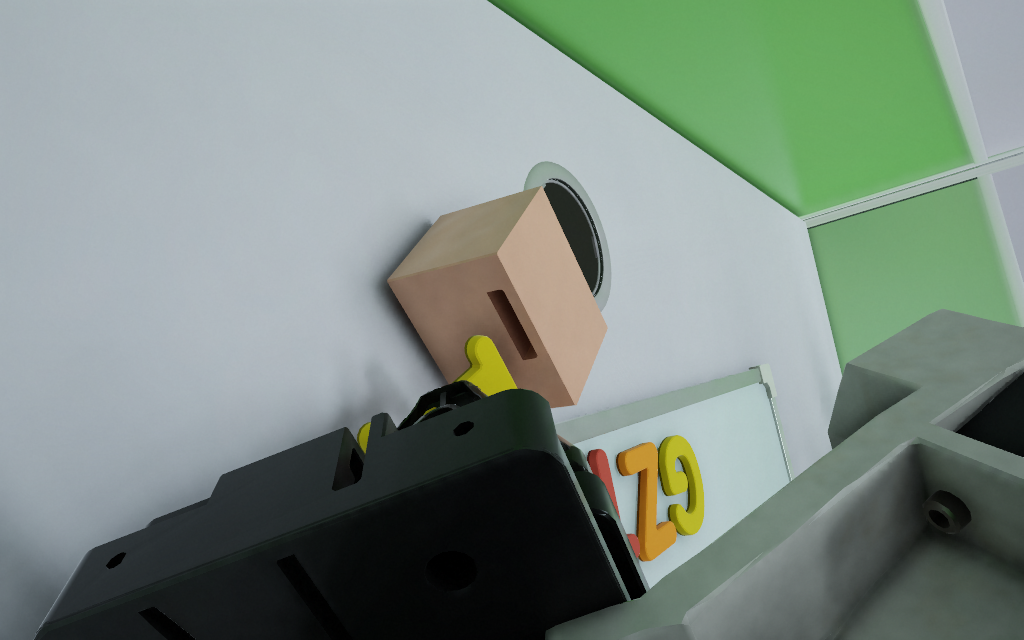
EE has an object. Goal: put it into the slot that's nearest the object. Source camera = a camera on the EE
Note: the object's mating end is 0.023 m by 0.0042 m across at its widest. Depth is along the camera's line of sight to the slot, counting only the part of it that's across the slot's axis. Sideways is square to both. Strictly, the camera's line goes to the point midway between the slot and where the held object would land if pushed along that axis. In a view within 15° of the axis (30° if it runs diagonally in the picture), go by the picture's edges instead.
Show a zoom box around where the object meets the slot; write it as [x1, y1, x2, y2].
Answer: [410, 230, 590, 410]
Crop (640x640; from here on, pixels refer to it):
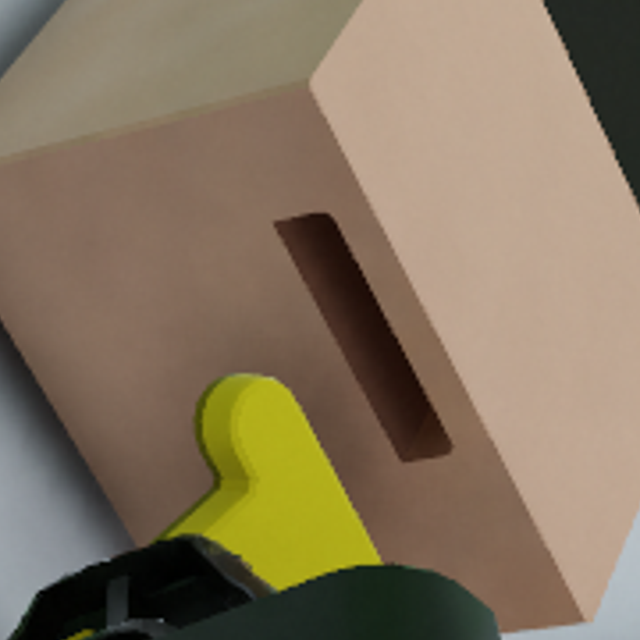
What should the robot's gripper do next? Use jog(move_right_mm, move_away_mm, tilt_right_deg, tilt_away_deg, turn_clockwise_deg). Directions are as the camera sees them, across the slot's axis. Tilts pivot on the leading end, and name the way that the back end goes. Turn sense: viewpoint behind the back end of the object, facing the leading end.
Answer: jog(-2.8, -0.8, 16, -13, 1)
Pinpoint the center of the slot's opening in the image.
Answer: (366, 340)
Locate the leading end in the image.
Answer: (329, 482)
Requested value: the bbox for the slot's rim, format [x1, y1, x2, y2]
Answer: [272, 209, 457, 463]
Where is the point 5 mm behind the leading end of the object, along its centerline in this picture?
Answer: (286, 522)
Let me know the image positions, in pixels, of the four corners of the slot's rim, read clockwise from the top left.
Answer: (272, 222), (329, 209), (457, 454), (401, 463)
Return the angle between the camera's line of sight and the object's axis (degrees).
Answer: 60
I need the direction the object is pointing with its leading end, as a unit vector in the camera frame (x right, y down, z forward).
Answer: [0.63, -0.56, 0.54]
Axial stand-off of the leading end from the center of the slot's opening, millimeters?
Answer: 15 mm
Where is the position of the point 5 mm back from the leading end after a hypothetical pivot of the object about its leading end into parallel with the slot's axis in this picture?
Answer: (306, 524)
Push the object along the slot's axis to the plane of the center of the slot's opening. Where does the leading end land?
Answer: (394, 363)
